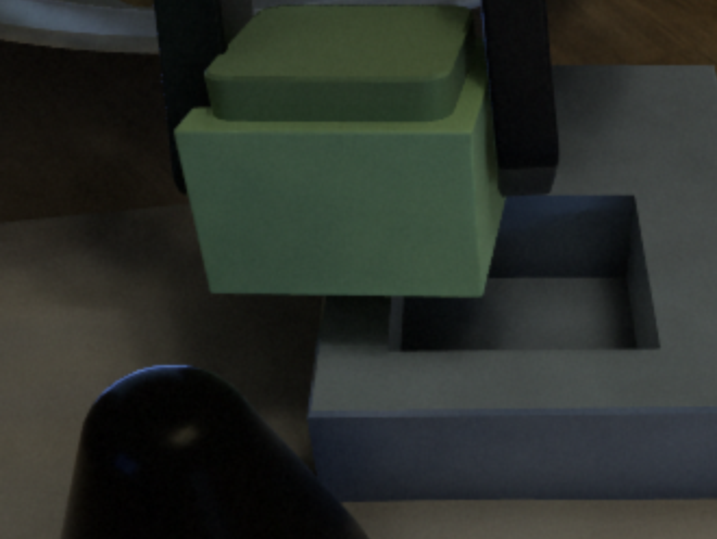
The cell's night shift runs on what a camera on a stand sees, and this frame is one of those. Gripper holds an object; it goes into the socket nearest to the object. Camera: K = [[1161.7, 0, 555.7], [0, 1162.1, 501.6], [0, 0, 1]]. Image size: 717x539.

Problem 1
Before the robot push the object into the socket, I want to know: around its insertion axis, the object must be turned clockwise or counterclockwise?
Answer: Counterclockwise

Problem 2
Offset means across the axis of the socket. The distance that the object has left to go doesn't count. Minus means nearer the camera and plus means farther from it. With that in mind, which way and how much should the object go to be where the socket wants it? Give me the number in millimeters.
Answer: +0.8 mm

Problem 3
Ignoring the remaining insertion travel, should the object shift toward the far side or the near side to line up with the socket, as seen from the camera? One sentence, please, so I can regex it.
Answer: It should shift toward the far side.

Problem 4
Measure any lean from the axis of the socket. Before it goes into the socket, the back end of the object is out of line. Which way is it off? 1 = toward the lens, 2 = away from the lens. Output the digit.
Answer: 2

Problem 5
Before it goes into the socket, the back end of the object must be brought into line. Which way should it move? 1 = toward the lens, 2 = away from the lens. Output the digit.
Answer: 1

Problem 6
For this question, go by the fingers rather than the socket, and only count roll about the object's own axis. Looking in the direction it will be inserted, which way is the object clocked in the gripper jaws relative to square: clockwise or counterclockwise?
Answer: Clockwise

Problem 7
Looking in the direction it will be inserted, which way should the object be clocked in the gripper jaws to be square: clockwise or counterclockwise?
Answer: Counterclockwise

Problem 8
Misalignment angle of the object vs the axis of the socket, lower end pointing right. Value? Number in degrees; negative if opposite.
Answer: 2

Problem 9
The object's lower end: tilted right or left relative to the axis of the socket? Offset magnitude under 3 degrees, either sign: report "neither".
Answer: neither
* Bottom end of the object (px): (371, 234)
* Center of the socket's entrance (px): (520, 266)
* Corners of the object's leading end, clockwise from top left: (278, 181), (509, 183), (482, 298), (209, 294)
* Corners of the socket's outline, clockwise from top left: (398, 194), (634, 194), (660, 349), (387, 351)
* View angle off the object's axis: 65 degrees
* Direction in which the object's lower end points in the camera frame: [0.02, 0.78, 0.62]
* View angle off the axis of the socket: 53 degrees
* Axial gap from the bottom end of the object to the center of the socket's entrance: 6.1 mm
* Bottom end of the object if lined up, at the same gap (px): (521, 227)
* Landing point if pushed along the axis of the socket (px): (375, 274)
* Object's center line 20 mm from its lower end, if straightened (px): (356, 85)
